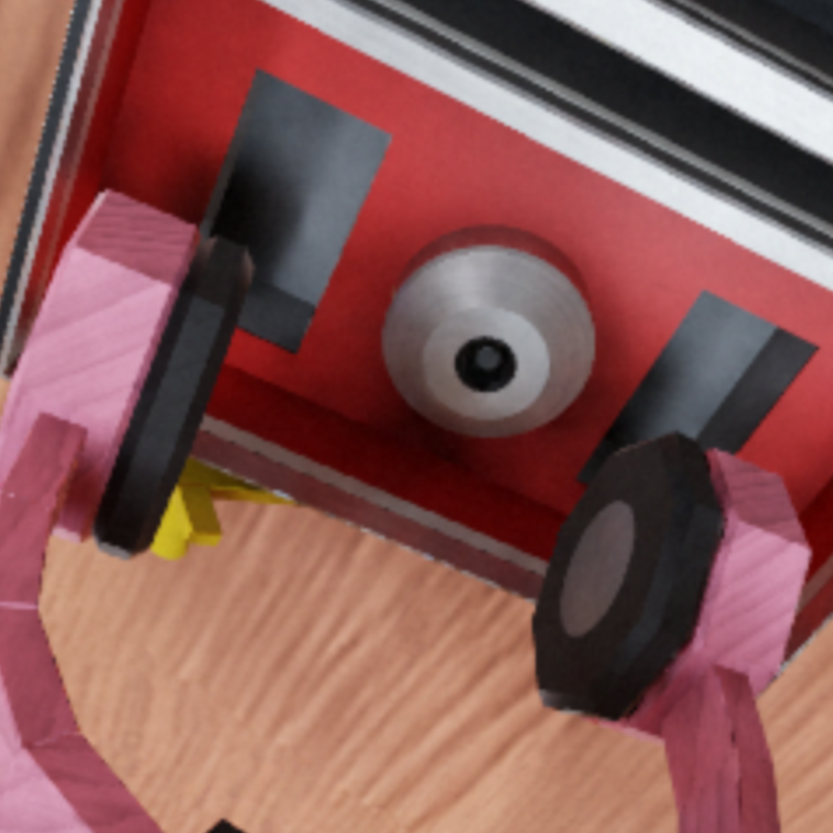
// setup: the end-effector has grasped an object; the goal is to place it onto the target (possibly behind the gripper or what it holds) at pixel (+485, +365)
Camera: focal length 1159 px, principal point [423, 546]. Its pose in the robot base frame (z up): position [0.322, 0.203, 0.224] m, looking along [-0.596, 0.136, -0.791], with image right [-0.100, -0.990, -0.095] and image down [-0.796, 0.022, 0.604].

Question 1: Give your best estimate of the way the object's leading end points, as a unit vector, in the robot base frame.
[0.02, 0.08, -1.00]
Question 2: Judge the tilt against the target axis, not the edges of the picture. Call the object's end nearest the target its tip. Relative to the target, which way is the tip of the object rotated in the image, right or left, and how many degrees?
Left, 5 degrees
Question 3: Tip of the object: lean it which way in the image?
Right
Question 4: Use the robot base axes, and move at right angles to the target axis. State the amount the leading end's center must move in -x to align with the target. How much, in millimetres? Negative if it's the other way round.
+1.5
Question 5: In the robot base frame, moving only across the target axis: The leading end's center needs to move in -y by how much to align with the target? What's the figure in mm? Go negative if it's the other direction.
+11.2
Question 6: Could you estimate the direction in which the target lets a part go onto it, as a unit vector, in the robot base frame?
[0.00, 0.00, -1.00]
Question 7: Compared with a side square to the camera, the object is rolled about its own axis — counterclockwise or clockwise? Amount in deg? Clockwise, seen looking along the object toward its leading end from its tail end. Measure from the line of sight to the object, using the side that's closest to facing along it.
22° clockwise
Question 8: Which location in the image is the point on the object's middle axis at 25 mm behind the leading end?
[405, 506]
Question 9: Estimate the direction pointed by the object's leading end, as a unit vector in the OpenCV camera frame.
[0.02, -0.61, 0.79]
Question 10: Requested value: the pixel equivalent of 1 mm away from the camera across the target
5.1
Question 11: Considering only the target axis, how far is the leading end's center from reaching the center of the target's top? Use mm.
19.0 mm
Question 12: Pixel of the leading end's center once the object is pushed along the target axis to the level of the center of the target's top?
[421, 360]
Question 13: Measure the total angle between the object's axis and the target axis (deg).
5
